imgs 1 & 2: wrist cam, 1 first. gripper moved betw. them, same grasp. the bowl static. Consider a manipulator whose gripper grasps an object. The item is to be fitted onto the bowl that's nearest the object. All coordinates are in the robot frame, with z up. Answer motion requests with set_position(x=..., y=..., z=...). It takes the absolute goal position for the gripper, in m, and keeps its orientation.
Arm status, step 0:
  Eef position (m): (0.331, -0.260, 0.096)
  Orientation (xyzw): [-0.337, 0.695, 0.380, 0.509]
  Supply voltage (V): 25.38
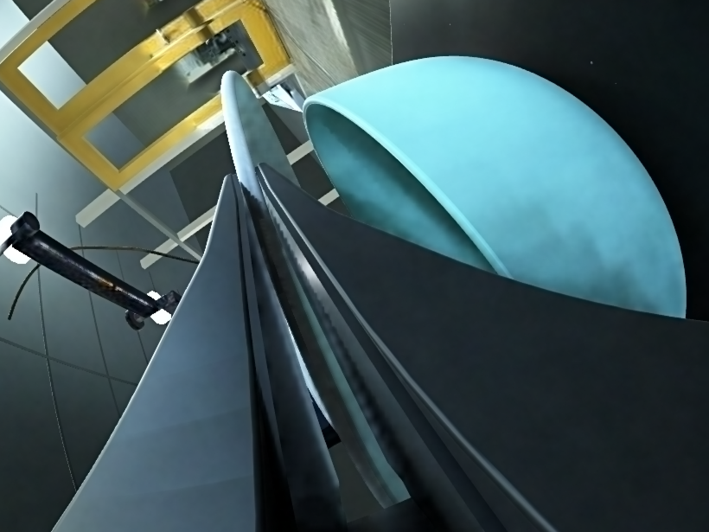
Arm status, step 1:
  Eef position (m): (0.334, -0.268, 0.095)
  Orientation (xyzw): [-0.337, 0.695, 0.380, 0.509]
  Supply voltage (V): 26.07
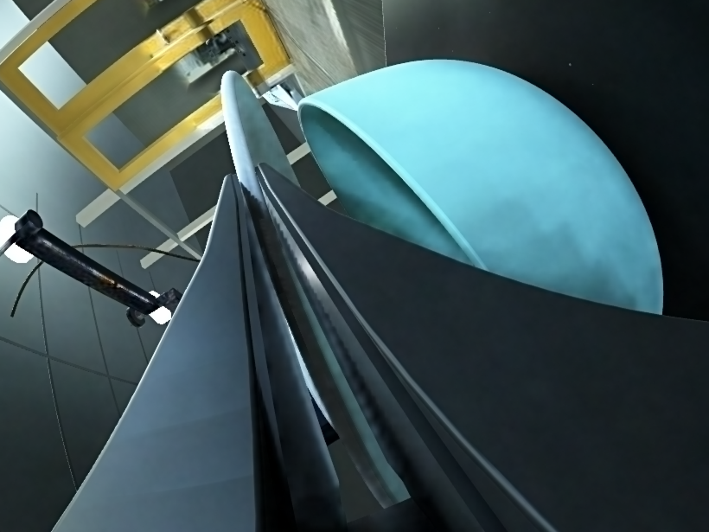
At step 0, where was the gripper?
(0.331, -0.260, 0.096)
